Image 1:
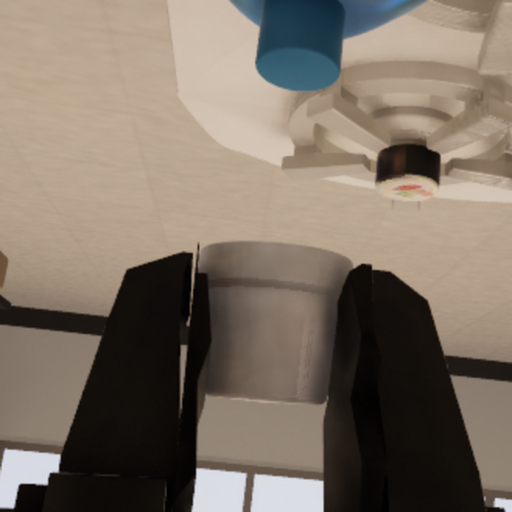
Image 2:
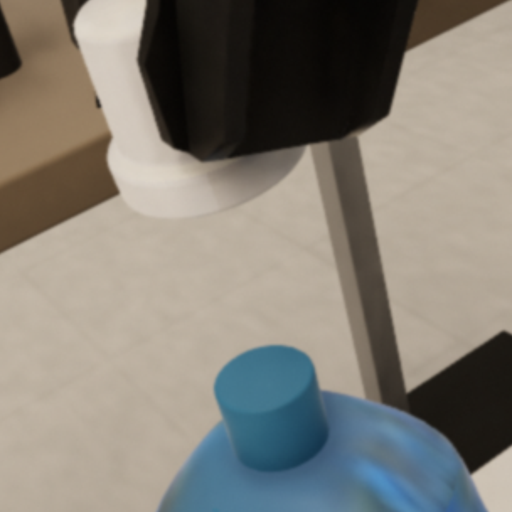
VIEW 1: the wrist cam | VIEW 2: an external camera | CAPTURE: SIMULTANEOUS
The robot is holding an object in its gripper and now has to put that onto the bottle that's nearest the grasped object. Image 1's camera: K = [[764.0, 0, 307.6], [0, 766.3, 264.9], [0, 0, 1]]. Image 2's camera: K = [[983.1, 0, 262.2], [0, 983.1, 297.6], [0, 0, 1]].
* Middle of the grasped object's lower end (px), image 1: (277, 256)
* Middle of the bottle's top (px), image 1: (297, 71)
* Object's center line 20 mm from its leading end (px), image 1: (266, 378)
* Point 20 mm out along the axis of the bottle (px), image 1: (285, 174)
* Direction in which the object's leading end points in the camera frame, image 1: [0.08, -0.98, 0.18]
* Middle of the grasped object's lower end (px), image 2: (214, 162)
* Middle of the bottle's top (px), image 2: (263, 376)
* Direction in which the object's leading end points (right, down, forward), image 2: [0.28, 0.75, 0.60]
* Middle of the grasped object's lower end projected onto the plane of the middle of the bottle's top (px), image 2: (273, 369)
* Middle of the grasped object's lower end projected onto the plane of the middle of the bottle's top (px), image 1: (298, 66)

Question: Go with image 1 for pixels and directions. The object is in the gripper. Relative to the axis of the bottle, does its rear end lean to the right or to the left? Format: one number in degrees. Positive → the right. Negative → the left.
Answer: 1.4

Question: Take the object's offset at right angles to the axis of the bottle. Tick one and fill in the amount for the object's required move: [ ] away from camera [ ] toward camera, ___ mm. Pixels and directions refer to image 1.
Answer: Away from camera, 1.9 mm

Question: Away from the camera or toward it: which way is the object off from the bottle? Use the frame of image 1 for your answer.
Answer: toward

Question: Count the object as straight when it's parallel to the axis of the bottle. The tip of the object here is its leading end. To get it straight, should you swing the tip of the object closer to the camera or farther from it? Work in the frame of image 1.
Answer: farther
